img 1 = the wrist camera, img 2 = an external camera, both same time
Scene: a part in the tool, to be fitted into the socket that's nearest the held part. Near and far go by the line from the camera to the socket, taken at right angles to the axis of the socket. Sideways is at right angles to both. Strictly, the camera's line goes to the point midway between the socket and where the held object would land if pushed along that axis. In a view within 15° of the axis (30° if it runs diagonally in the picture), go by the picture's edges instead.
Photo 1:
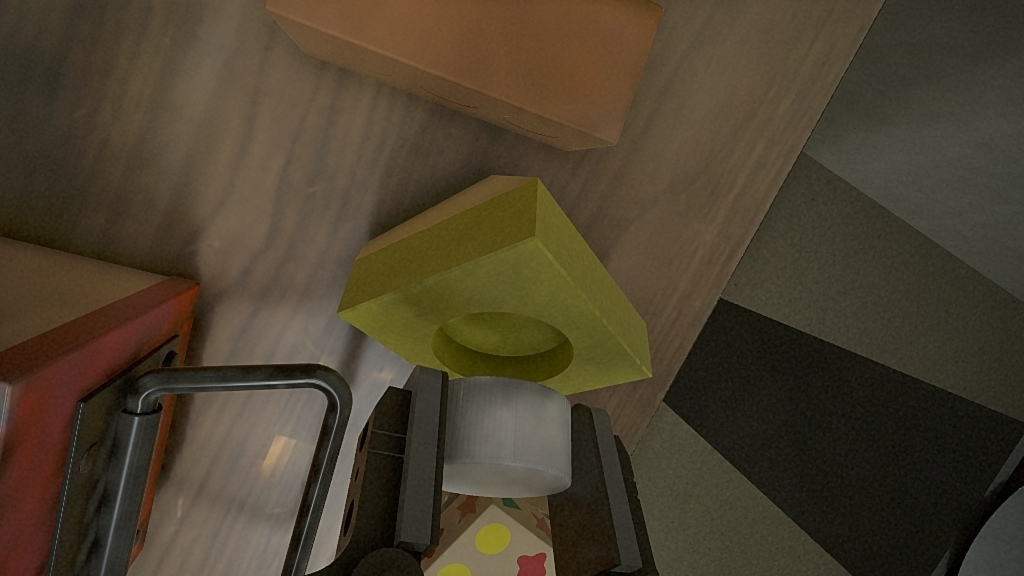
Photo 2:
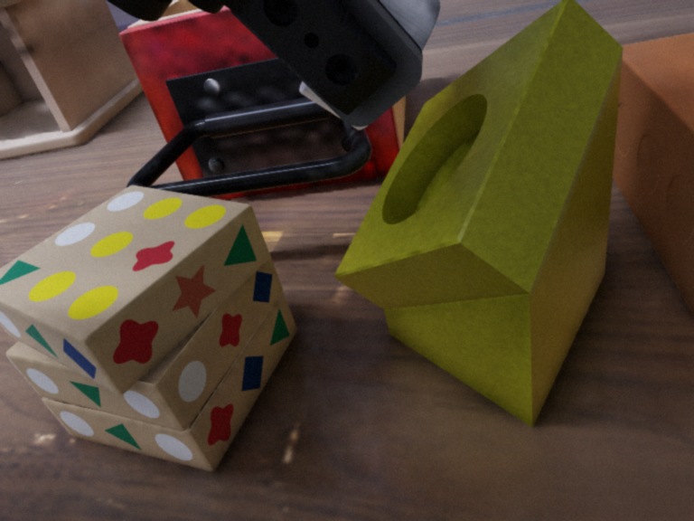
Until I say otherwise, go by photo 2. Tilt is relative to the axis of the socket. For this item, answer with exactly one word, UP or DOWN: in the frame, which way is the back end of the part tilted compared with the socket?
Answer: DOWN
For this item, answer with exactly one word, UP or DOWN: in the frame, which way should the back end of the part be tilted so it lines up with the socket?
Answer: UP
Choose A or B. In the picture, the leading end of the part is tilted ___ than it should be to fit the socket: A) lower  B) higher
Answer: B
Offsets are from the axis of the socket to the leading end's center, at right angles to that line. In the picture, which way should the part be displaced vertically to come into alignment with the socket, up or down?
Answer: Down
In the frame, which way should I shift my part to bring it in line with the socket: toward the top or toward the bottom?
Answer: bottom
